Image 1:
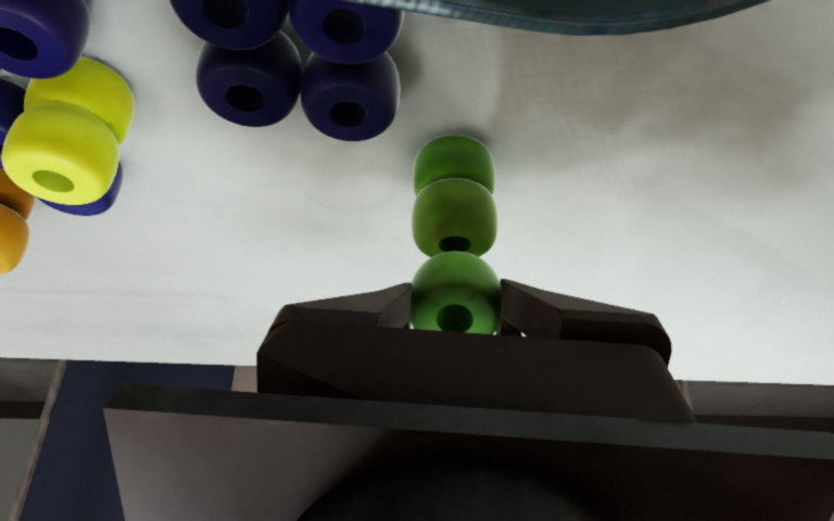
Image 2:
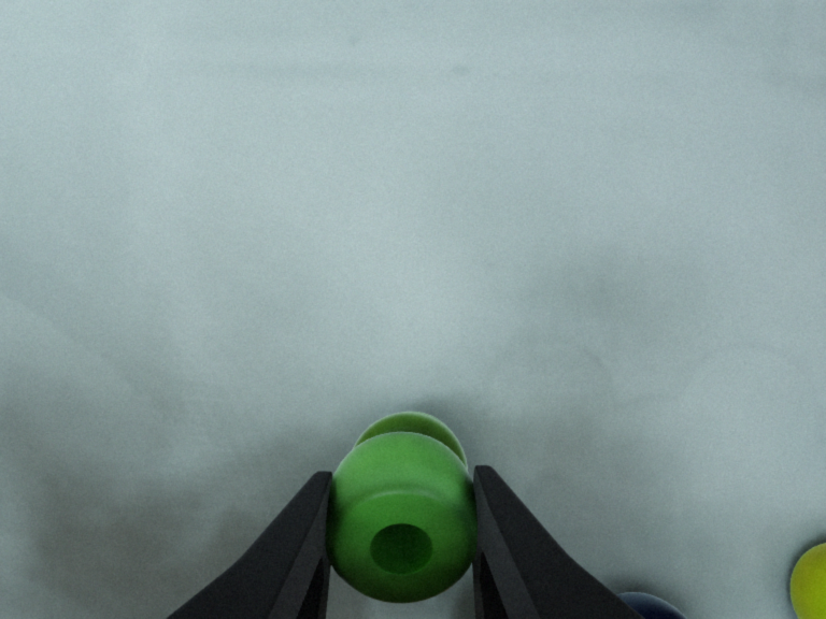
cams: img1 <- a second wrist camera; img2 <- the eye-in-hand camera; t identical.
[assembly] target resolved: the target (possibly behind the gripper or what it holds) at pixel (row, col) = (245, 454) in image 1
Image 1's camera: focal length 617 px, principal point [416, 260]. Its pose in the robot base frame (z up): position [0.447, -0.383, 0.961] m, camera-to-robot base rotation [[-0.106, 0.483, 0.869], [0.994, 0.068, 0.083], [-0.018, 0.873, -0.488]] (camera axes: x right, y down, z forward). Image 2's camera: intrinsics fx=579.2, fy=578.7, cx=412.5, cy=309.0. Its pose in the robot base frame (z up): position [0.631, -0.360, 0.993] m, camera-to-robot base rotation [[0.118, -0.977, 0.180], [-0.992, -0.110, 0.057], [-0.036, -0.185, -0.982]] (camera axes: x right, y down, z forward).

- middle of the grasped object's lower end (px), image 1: [455, 284]
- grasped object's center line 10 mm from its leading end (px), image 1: [455, 302]
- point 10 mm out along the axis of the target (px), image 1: [455, 272]
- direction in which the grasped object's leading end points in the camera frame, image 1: [0.07, -0.52, 0.85]
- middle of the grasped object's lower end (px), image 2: [401, 484]
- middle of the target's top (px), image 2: [406, 476]
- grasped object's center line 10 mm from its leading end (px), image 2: [401, 517]
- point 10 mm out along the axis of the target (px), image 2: [403, 481]
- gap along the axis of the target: 14.4 mm
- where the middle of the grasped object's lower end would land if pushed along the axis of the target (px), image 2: [405, 477]
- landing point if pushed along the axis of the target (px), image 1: [455, 244]
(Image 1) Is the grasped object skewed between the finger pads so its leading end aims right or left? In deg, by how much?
1° right
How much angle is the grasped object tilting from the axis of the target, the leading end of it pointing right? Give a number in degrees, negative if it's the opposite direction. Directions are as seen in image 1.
1
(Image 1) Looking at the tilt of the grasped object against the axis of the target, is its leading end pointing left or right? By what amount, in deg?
1° right
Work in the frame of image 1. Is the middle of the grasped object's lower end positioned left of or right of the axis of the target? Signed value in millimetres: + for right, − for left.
0.2
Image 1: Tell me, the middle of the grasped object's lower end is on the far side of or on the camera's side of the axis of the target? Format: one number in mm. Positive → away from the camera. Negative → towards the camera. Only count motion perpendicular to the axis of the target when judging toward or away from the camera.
-0.2
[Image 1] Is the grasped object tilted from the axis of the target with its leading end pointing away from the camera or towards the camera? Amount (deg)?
29° away
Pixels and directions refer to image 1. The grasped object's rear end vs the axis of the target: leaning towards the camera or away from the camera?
towards
